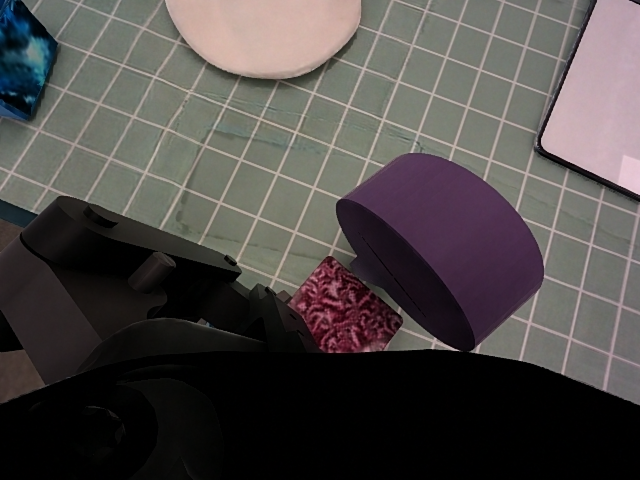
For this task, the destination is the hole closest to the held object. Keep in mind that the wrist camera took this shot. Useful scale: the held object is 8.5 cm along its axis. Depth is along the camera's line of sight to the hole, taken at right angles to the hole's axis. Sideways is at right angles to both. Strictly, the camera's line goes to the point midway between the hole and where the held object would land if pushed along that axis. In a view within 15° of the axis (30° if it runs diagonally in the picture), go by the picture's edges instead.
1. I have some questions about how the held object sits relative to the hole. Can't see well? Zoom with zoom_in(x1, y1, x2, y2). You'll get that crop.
zoom_in(270, 190, 450, 370)
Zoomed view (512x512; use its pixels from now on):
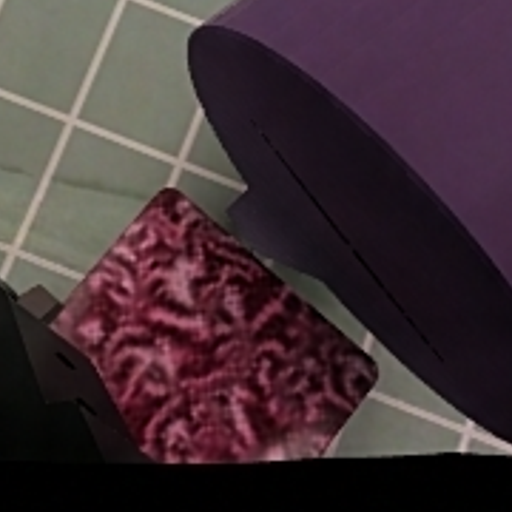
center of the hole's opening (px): (343, 237)
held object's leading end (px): (275, 273)
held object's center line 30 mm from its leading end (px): (176, 393)
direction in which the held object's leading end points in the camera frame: [0.65, -0.75, 0.12]

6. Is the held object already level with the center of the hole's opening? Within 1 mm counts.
no
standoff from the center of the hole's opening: 0.012 m
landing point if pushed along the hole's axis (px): (319, 237)
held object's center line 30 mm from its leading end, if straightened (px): (155, 370)
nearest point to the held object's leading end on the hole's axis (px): (293, 278)

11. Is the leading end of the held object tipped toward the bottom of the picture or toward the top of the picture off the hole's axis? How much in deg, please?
up, 11 degrees

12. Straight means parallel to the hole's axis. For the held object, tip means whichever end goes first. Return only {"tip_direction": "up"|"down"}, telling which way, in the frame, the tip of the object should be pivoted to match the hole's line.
{"tip_direction": "down"}

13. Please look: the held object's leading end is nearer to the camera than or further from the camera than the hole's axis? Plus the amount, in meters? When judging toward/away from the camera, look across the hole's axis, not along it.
further, 0.014 m

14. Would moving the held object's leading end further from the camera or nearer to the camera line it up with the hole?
nearer
